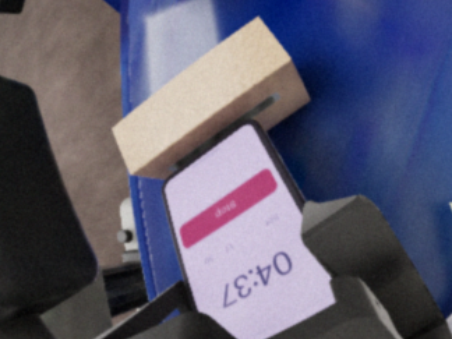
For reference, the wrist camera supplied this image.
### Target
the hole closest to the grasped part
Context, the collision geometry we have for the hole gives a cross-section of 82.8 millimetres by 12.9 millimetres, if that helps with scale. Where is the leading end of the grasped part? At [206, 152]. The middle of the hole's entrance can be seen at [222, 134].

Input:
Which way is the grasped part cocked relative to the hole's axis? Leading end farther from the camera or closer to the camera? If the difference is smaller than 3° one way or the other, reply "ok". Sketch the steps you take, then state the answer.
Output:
If it were straight, the grasped part would be seen about 70° from end-on
It's seen about 46° from end-on
Its tail end leans 70 - 46 = 24° closer to the camera, so its leading end points farther from the camera
Answer: Farther
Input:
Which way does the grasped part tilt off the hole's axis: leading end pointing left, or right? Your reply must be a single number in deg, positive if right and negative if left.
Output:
5
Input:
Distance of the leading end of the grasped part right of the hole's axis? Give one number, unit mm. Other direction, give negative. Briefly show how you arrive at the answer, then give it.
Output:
Leading end at [206, 152], hole at [222, 134]
Gap along the axis ≈ 6.9 mm
Pushed straight in, it lands at [201, 143]
Its miss has a component of 22.6 px left
Scale that way ≈ 1.53 px/mm
Offset = 22.6 / 1.53 = 14.8 mm
Answer: -14.8
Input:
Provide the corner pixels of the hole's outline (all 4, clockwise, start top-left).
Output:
[170, 166], [271, 95], [276, 100], [179, 168]
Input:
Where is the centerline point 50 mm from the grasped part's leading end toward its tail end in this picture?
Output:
[230, 213]
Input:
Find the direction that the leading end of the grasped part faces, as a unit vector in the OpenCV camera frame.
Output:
[-0.36, -0.63, 0.69]
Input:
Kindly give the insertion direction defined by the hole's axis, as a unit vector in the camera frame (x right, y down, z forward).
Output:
[-0.50, -0.80, 0.33]
